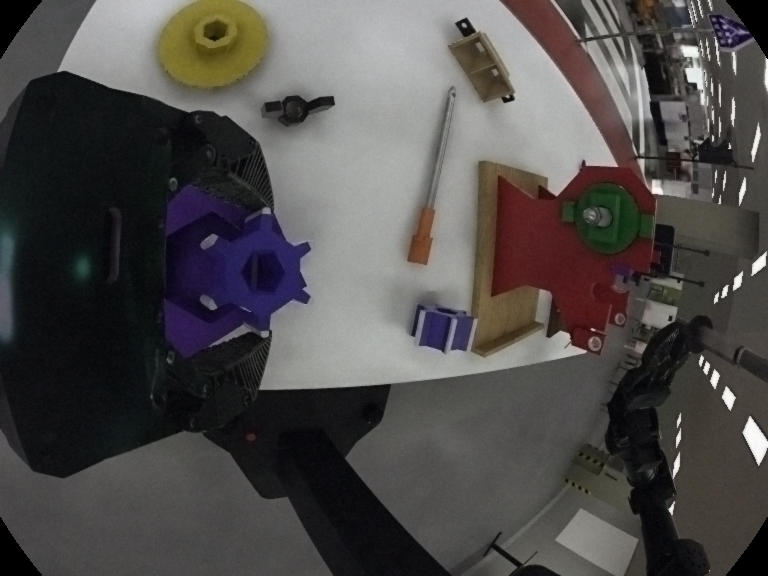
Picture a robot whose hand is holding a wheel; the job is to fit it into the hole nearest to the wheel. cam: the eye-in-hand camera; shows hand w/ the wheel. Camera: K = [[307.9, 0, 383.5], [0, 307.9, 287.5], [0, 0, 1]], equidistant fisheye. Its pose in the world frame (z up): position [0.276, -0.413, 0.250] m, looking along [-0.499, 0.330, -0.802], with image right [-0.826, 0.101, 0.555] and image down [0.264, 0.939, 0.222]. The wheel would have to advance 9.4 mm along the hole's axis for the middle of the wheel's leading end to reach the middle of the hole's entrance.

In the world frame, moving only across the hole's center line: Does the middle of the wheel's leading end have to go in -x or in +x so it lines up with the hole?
+x
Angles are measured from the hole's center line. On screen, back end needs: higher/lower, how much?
Lower, 8.9°
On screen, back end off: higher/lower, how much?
Higher, 8.9°
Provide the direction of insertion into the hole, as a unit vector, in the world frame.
[0.00, 0.00, -1.00]
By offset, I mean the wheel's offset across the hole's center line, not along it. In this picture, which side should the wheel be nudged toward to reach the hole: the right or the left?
It should be nudged toward the left.
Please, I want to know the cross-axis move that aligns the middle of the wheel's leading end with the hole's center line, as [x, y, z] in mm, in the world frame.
[23.1, -6.7, 0.0]
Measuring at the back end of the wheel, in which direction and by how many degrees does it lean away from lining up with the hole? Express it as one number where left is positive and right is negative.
-7.9°
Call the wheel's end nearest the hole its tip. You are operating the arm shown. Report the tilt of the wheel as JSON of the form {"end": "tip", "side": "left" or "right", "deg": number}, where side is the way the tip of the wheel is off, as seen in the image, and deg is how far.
{"end": "tip", "side": "left", "deg": 7.9}
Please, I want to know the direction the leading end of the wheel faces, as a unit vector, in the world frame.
[0.15, 0.14, -0.98]
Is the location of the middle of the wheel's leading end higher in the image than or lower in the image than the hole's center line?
Lower
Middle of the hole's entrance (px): (210, 269)
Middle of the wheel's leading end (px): (246, 272)
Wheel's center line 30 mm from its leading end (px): (260, 272)
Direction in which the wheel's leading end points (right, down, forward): [-0.66, -0.05, 0.75]
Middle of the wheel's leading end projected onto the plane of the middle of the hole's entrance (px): (244, 269)
